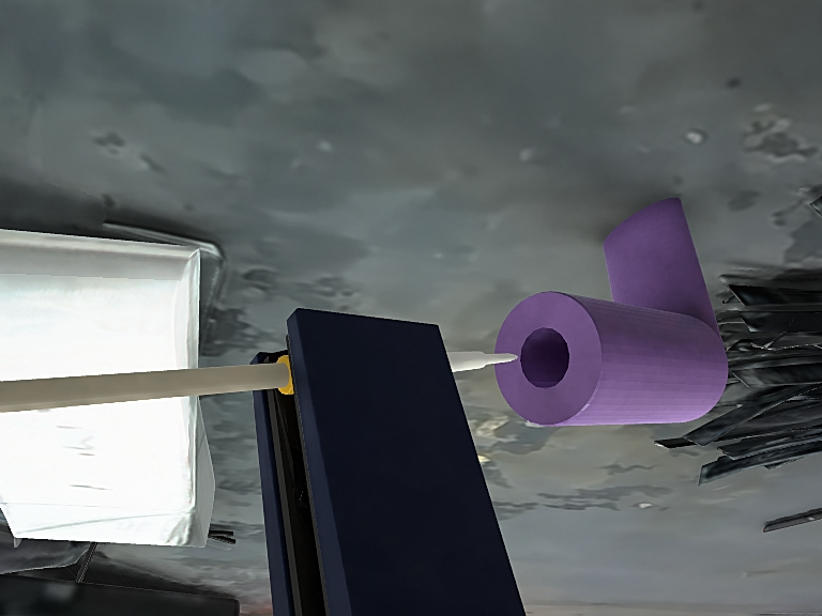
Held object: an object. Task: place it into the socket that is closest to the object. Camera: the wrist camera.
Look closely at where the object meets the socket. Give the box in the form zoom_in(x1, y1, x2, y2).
zoom_in(440, 280, 630, 470)
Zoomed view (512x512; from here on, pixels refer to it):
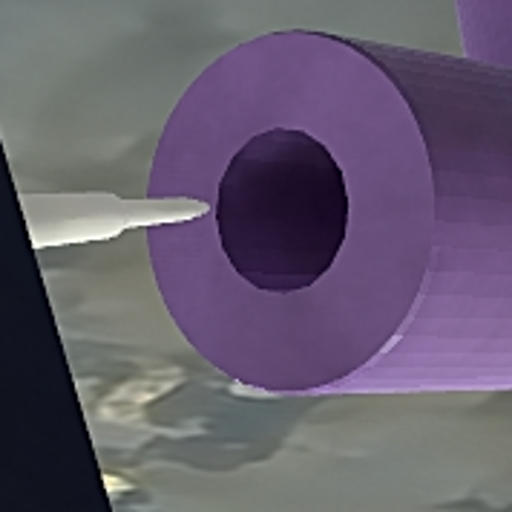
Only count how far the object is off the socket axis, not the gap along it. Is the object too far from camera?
Yes
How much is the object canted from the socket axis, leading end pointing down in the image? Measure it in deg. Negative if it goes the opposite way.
-6.0
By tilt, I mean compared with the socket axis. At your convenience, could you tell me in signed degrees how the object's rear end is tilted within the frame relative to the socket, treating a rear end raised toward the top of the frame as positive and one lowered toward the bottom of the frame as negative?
-6.0°
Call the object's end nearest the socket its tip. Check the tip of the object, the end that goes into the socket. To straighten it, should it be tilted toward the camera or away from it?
Away from it
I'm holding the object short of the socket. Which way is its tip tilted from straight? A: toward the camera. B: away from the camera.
A
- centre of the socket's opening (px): [280, 210]
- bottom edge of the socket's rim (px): [274, 293]
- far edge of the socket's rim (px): [215, 205]
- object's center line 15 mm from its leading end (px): [57, 219]
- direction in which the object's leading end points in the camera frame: [0.78, -0.01, 0.63]
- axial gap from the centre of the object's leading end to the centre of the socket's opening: 2.4 mm
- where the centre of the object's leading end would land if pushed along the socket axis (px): [227, 208]
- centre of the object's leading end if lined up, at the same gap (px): [259, 208]
